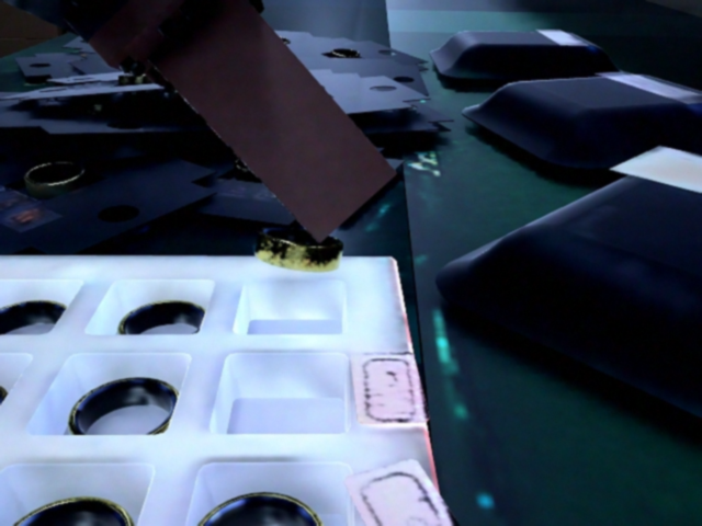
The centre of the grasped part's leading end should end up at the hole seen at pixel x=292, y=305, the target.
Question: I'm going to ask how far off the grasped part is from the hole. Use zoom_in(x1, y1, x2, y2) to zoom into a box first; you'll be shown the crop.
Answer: zoom_in(190, 190, 380, 380)
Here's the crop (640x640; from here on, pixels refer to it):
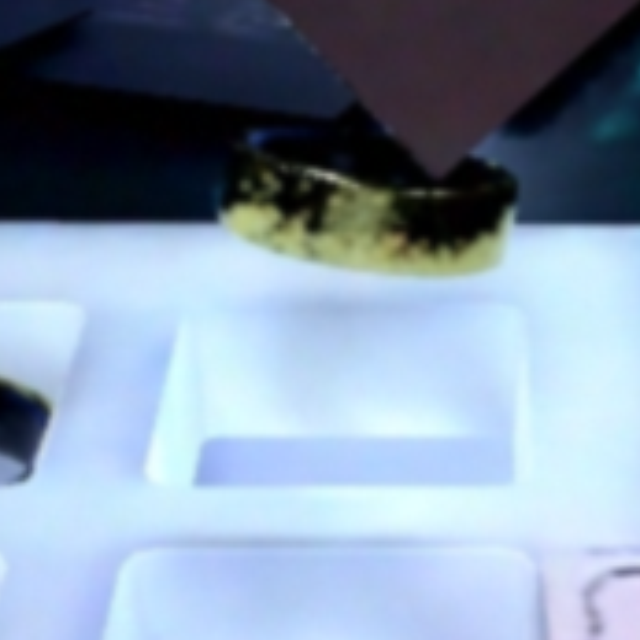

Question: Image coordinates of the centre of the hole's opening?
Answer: (346, 388)

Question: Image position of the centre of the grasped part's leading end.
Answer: (362, 242)

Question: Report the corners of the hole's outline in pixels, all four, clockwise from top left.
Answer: (188, 305), (521, 305), (528, 484), (145, 484)

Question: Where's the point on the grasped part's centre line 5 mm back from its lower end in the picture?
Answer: (371, 182)

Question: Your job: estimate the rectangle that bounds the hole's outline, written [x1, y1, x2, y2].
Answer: [145, 305, 528, 484]

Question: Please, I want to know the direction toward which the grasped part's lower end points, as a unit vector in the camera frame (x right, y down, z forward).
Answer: [-0.16, 0.97, 0.20]

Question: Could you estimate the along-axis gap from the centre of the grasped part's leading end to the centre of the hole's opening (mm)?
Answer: 5.9

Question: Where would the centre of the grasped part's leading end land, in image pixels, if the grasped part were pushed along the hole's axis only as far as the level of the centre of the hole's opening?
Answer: (364, 305)

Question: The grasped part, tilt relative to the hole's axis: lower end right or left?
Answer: Left

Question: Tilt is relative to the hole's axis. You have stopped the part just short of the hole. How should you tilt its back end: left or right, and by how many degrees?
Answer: Left, 10°

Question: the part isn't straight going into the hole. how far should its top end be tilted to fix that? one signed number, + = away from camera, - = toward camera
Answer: -14°

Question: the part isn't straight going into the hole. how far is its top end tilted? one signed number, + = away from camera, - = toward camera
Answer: +14°

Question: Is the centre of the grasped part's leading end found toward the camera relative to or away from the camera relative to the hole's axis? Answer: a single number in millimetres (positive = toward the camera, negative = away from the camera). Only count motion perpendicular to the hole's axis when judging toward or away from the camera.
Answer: -13.5

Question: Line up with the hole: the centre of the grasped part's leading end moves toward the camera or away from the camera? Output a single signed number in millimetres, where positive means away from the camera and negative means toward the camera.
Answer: -13.5

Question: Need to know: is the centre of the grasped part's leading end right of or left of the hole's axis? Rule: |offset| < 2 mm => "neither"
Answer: neither

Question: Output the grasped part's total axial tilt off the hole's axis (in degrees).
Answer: 17
